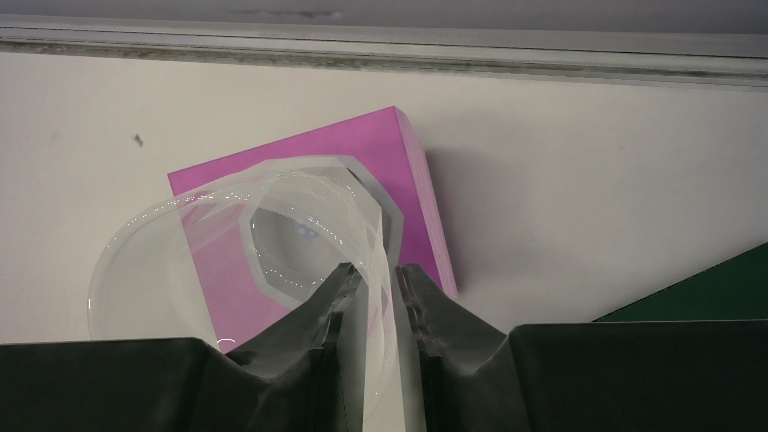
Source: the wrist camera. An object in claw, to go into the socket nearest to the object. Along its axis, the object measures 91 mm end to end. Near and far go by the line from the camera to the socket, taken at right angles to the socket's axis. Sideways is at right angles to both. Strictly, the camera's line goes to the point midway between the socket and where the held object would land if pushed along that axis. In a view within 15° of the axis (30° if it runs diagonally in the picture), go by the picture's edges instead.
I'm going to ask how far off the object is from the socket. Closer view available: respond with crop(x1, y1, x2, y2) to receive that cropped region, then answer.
crop(120, 10, 460, 350)
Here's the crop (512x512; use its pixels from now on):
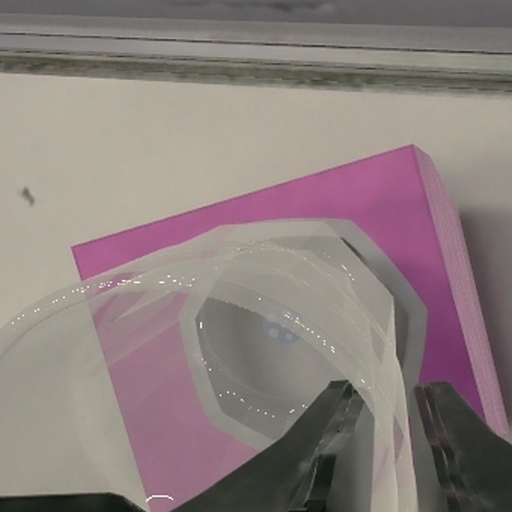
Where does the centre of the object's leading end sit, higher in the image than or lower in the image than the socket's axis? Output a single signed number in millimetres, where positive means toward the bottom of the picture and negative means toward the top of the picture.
-7.7
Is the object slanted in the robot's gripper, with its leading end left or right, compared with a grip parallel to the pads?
Right
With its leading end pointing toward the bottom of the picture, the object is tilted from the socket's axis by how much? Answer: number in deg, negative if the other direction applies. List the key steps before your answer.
Leading end at (284, 323)
50 mm back along its center line: (239, 399)
If it were straight, that would be at (214, 352)
The difference has a component of 52.9 px toward the bottom of the picture
At about 4.37 px/mm, that's 52.9 / 4.37 = 12.1 mm
Its tail end leans asin(12.1 / 50) = 14° that way, so its leading end points toward the top of the picture
=> -14
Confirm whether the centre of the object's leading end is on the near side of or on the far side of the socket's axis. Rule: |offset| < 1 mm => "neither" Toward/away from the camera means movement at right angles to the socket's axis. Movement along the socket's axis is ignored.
Near side
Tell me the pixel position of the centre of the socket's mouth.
(300, 342)
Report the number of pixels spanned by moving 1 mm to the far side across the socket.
2.8
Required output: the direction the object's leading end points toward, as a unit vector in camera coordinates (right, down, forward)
[0.06, -0.33, 0.94]
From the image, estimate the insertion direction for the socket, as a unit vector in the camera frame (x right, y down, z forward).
[0.17, -0.12, 0.98]
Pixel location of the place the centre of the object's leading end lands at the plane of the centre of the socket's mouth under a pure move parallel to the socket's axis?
(312, 311)
